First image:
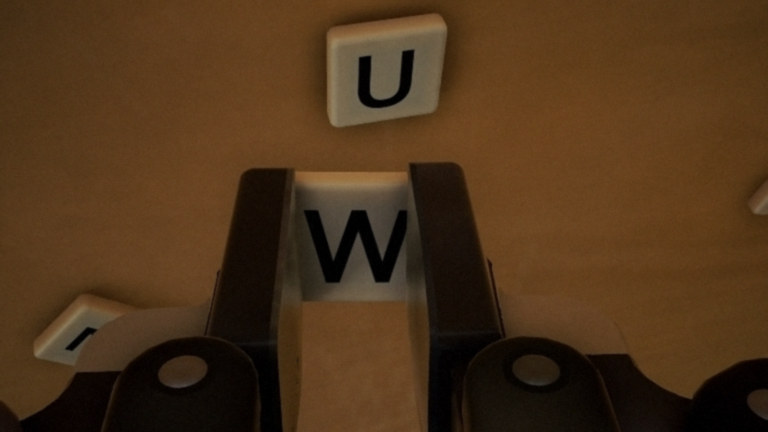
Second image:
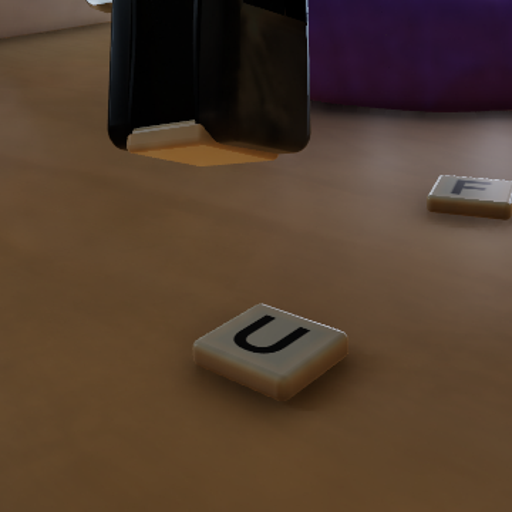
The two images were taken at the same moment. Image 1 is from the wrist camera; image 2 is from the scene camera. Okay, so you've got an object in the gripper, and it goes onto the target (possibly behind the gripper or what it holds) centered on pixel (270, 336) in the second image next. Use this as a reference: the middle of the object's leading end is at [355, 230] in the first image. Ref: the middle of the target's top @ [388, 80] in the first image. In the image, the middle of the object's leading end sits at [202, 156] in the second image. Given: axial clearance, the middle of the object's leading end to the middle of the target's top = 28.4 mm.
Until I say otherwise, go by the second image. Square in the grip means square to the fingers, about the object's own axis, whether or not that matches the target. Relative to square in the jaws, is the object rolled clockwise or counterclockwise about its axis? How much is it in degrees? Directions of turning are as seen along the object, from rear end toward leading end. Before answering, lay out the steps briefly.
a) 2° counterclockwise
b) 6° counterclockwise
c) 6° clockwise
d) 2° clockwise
Across its leading end, its midline runs from [163, 160] to [244, 152]
Square in the fingers, that would run from [162, 160] to [245, 152]
So it's rolled about 2° clockwise
Answer: d
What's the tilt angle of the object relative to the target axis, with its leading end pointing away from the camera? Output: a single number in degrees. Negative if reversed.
-25
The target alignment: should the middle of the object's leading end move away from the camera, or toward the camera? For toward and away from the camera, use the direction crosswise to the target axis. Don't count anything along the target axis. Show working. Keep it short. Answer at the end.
The second image: leading end at [202, 156], target at [270, 336]
The first image: leading end at [355, 230], target at [388, 80]
Let g be the gap along the axis, d the offset away from the second image's camera, and s the offset to the right in the second image
s ≈ -9.9 mm
In the second image it looks 28.5 mm out along the axis: 0.88 g + 0.47 d + 0.02 s = 28.5
In the first image it looks 17.2 mm out along the axis: 0.7 g - 0.67 d - 0.25 s = 17.2
Solving: g = 28.5 mm, d = 7.8 mm
Answer: Toward
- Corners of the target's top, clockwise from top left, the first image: [331, 41], [451, 25], [438, 114], [330, 131]
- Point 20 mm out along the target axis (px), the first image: [424, 169]
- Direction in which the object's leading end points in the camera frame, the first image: [-0.05, -0.48, 0.88]
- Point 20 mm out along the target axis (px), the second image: [266, 219]
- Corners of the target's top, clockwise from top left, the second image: [188, 341], [259, 299], [352, 331], [283, 381]
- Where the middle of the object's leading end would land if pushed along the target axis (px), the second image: [209, 315]
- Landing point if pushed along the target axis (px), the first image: [311, 93]
